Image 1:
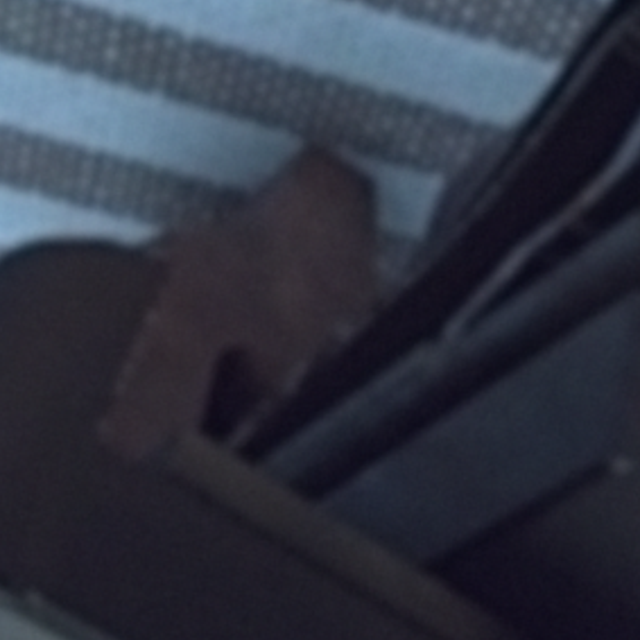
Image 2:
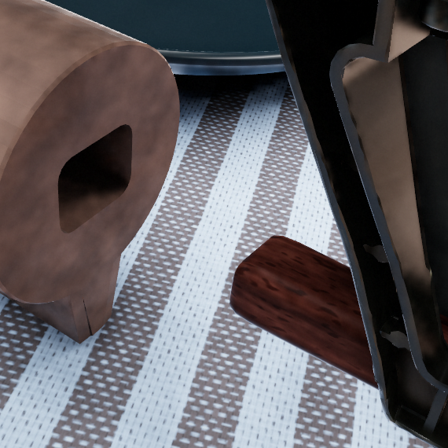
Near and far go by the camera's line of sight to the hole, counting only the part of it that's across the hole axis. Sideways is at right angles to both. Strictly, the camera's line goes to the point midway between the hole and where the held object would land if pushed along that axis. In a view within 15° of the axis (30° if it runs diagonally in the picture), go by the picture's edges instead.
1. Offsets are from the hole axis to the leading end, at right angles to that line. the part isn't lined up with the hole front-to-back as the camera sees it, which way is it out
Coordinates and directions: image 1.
back, away from the camera
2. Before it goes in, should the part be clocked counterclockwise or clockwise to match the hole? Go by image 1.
counterclockwise
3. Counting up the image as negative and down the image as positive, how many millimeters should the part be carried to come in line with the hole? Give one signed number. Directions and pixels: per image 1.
+2.2 mm
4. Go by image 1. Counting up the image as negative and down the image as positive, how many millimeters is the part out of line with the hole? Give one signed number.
-2.2 mm
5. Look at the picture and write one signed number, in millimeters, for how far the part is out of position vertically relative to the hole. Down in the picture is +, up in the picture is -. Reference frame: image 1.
-2.2 mm
